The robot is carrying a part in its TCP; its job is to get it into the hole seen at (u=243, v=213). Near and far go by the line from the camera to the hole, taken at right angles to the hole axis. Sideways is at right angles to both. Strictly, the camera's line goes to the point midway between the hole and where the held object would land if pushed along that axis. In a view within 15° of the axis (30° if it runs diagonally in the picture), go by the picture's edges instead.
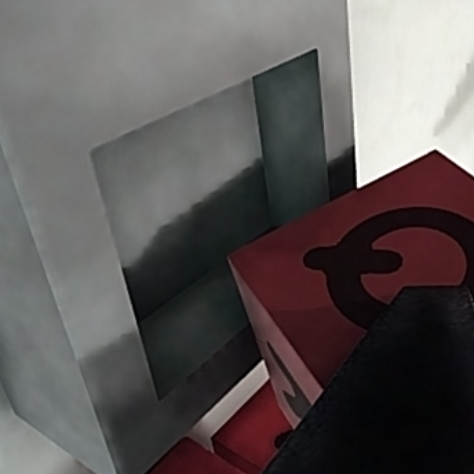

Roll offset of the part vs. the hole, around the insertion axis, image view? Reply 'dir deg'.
ccw 9
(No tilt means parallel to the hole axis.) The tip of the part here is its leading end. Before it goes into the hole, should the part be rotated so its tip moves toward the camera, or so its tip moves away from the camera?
It should be rotated so its tip moves toward the camera.
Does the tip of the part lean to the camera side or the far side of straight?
It leans to the far side, by 13°.
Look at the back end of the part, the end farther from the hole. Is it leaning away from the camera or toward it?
Toward it
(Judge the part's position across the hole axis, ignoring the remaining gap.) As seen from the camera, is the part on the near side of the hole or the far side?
far
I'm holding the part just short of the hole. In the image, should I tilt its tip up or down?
Down
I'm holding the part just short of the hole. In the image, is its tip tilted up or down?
Up
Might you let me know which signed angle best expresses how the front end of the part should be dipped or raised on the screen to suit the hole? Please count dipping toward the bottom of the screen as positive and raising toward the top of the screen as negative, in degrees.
+19°
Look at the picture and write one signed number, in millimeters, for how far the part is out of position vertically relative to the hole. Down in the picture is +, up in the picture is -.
+4 mm
